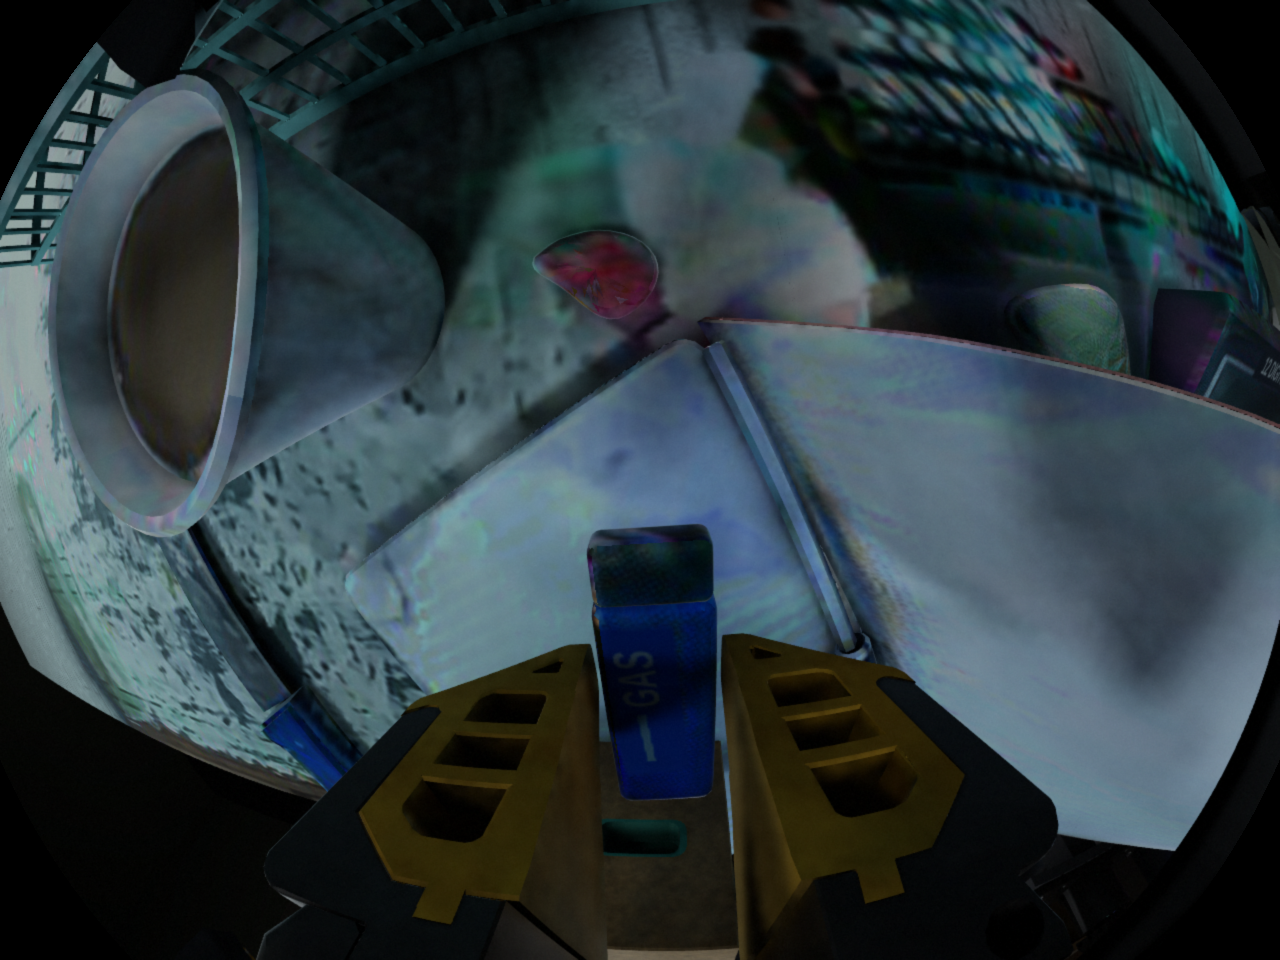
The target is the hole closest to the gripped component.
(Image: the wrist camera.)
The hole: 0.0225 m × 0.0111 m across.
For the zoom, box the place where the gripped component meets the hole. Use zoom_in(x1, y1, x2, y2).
zoom_in(430, 430, 960, 960)
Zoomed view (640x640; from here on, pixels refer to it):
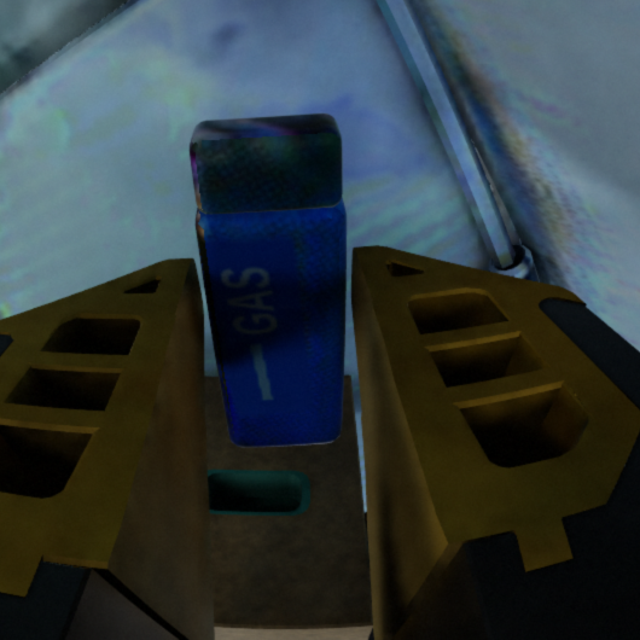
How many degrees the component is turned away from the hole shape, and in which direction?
2° counterclockwise
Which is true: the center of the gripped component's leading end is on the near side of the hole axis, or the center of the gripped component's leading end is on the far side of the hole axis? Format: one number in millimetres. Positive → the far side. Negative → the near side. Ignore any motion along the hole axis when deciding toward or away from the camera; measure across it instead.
-2
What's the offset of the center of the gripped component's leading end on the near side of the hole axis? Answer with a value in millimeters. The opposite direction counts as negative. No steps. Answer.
2
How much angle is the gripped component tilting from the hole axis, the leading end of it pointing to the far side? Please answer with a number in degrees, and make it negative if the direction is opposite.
0
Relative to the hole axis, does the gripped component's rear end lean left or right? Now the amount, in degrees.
1° left
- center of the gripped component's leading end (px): [285, 431]
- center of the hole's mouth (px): [252, 492]
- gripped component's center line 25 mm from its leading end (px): [279, 347]
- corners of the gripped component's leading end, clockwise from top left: [233, 415], [336, 410], [340, 446], [231, 451]
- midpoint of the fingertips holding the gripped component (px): [274, 271]
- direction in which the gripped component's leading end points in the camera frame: [0.07, 0.95, 0.29]
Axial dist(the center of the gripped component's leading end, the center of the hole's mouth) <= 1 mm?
no
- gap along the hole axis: 28 mm
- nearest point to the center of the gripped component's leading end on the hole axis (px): [245, 426]
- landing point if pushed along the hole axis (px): [287, 497]
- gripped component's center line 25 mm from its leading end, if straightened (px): [283, 347]
